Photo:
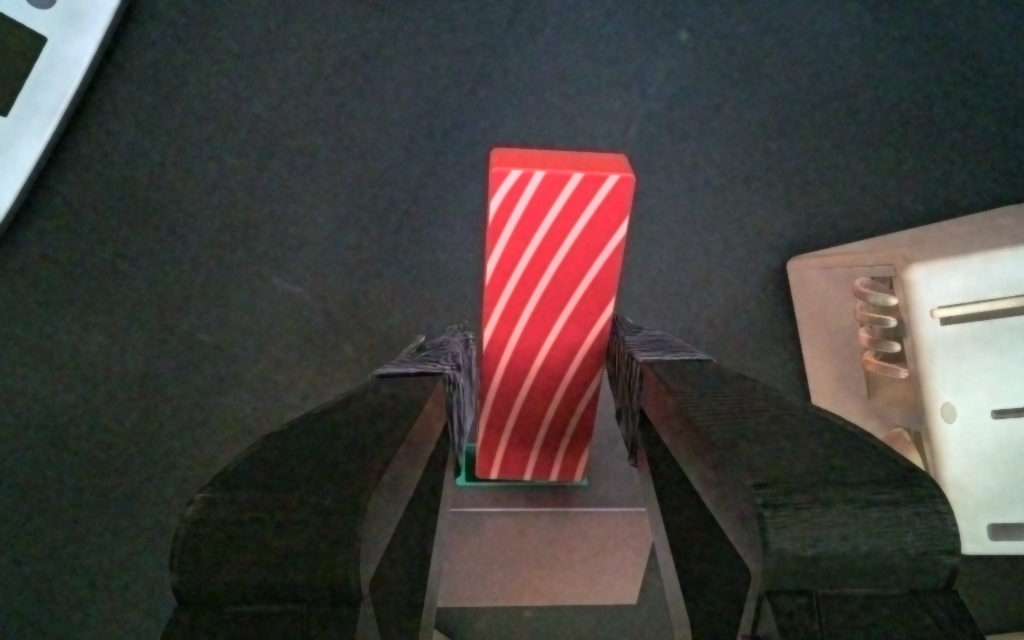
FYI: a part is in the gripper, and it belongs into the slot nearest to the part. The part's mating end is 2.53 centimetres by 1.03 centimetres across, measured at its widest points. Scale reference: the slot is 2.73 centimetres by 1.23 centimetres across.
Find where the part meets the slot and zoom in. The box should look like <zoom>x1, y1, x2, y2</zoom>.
<zoom>230, 0, 840, 610</zoom>
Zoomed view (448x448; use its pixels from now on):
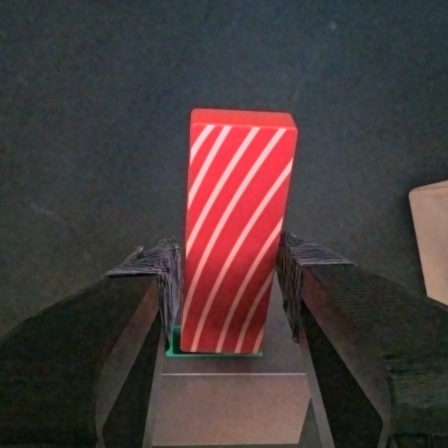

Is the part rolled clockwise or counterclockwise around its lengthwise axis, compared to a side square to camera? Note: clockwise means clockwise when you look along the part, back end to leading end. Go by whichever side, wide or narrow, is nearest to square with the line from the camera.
Counterclockwise
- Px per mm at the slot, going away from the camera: 2.1
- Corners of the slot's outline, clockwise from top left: x=172, y=327, x=251, y=327, x=256, y=354, x=172, y=354
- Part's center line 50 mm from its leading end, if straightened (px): x=234, y=207
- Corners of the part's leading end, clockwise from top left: x=180, y=329, x=257, y=331, x=260, y=354, x=180, y=352
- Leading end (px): x=219, y=341
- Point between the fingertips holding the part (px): x=229, y=246
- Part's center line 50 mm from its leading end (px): x=234, y=207

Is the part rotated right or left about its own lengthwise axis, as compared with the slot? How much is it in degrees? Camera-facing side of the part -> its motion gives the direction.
Left, 2 degrees

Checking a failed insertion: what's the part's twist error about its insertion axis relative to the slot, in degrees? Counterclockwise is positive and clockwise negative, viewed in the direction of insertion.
-2°
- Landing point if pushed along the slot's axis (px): x=218, y=352

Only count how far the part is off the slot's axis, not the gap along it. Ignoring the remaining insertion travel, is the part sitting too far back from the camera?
No.

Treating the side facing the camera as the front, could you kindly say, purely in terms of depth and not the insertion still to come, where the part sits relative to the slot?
In front of it
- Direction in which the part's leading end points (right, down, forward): [-0.06, 0.83, 0.56]
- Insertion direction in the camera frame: [-0.07, 0.83, 0.55]
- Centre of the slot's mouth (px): x=213, y=340

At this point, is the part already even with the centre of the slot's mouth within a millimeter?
No
